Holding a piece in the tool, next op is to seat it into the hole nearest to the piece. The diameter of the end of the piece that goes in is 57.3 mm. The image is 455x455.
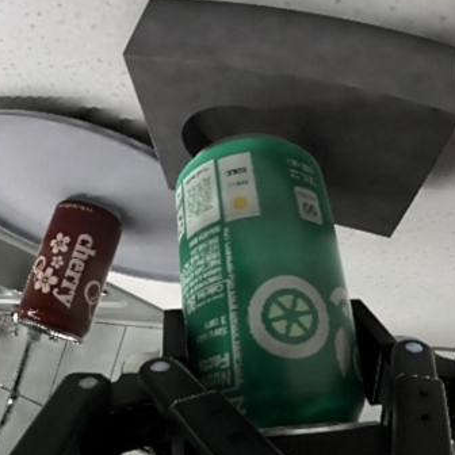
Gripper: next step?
Swing the piece's rear end 18° left and 9° away from the camera, pivoting on its leading end. Then slide it straight in.
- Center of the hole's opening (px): (250, 151)
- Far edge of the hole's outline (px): (242, 184)
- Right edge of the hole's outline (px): (319, 171)
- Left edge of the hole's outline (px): (181, 134)
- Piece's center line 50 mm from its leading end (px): (263, 285)
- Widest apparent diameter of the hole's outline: 144 px
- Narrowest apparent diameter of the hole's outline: 77 px
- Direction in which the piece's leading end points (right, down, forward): [-0.03, -0.93, 0.37]
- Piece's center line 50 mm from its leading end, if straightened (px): (215, 287)
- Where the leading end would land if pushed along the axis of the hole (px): (251, 151)
